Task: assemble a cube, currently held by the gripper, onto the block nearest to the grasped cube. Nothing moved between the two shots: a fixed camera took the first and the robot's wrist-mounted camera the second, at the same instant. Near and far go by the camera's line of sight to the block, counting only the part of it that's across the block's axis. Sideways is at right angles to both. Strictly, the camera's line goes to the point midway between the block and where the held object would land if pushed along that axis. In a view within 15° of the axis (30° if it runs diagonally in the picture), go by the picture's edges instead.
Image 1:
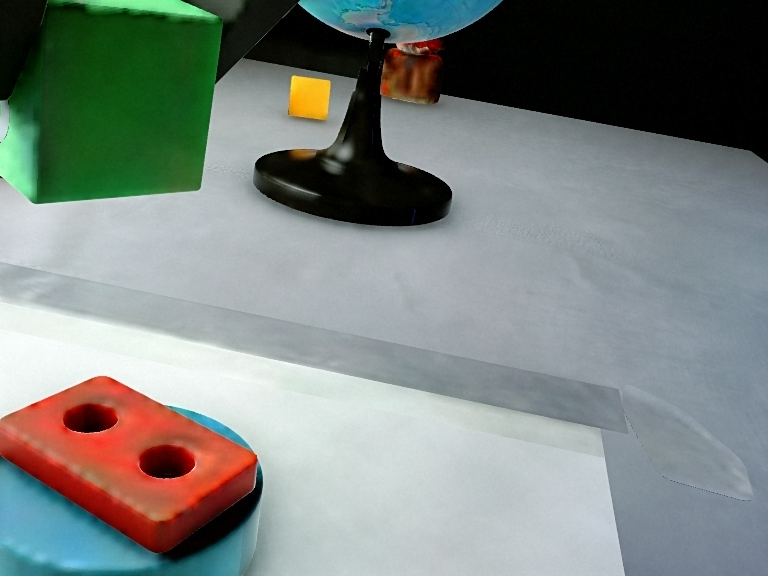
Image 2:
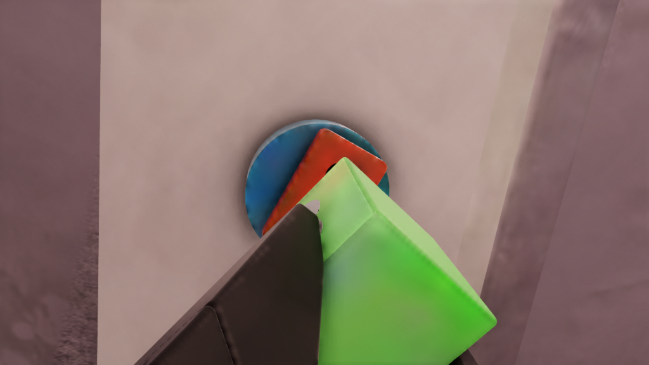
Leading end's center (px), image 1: (81, 167)
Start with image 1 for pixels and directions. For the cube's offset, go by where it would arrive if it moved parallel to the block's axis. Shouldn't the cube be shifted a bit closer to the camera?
No
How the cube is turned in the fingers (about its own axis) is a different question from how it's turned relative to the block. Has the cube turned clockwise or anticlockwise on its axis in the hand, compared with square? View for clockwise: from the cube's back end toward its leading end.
Clockwise
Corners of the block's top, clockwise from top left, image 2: (324, 127), (390, 165), (325, 272), (258, 241)
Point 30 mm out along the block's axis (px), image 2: (342, 238)
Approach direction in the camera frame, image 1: [-0.15, 0.92, 0.37]
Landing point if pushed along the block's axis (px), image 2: (312, 180)
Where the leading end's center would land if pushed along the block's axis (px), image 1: (77, 443)
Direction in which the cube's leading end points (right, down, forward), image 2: [-0.10, -0.32, 0.94]
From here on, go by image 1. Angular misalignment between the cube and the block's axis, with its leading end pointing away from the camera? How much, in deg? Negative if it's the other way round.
4
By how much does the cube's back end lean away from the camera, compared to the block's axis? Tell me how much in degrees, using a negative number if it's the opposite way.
-4
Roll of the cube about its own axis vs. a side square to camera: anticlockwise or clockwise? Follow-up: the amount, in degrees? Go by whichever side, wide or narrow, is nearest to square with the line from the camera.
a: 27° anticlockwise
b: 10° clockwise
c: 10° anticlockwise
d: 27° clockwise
a
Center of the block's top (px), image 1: (128, 437)
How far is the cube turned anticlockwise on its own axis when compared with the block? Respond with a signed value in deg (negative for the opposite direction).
-13
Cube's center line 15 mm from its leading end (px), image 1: (87, 71)
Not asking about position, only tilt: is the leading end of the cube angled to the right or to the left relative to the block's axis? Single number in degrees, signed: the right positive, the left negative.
-3
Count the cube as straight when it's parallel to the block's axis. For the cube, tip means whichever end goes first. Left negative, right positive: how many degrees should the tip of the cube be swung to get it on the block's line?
3°
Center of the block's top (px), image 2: (324, 203)
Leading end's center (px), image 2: (343, 244)
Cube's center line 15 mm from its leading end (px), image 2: (357, 285)
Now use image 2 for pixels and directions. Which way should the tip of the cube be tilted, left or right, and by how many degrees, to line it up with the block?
Left, 4 degrees
